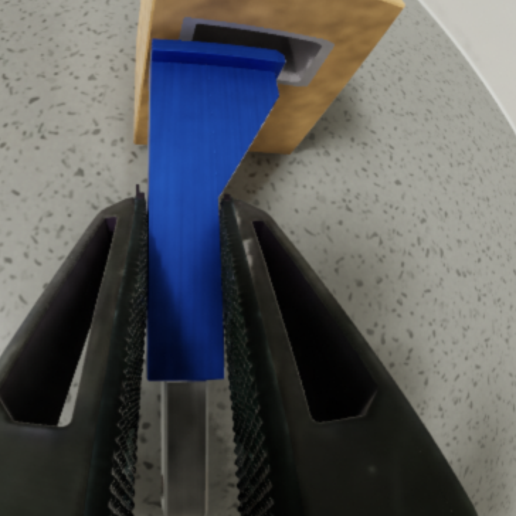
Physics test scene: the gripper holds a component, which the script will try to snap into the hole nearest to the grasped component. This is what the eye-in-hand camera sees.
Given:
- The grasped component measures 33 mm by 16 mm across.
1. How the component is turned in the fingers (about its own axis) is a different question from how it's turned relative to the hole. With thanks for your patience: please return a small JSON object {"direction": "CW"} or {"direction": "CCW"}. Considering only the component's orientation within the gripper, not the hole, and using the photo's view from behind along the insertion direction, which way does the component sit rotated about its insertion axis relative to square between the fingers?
{"direction": "CW"}
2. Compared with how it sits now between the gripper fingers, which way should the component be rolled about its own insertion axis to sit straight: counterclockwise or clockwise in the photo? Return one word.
counterclockwise
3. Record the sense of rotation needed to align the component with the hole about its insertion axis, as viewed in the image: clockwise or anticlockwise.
clockwise
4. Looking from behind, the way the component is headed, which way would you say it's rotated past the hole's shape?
Counterclockwise.
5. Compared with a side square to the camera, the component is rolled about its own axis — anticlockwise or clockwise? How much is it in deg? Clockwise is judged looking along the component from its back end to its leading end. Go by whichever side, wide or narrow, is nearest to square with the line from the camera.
clockwise, 15 degrees
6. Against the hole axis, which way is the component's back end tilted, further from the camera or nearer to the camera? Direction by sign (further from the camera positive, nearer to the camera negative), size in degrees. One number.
1
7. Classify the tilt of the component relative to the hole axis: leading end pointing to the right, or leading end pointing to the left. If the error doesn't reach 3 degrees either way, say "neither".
neither
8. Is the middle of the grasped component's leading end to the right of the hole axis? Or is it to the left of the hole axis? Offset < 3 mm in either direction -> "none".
left
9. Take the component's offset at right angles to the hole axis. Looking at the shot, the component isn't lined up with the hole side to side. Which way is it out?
Left
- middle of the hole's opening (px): [253, 55]
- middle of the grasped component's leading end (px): [214, 64]
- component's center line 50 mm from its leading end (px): [229, 257]
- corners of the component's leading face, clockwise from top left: [152, 37], [284, 50], [266, 88], [148, 79]
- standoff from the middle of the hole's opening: 2.3 mm
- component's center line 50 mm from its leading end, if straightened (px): [233, 256]
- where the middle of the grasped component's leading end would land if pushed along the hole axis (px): [213, 57]
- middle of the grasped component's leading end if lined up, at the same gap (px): [254, 61]
